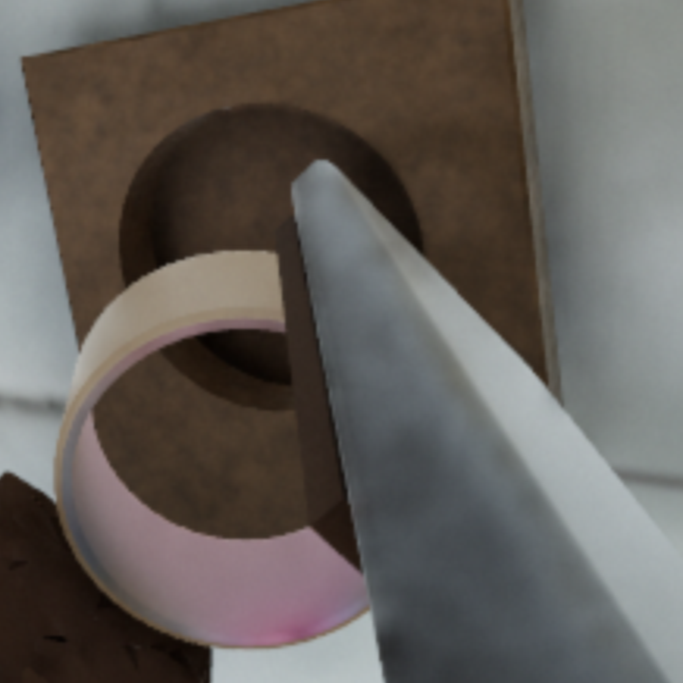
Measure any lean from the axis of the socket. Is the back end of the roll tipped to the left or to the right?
right
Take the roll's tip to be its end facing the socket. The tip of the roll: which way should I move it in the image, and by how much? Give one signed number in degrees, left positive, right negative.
-18.9°
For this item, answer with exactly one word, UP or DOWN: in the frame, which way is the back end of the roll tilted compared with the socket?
DOWN
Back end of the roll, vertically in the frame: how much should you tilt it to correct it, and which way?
4.4°, up
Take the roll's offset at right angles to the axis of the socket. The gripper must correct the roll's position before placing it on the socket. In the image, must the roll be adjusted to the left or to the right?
To the left
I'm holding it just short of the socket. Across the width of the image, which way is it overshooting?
To the right.
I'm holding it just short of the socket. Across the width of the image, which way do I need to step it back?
To the left.
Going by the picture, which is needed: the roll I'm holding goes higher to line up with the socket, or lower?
higher
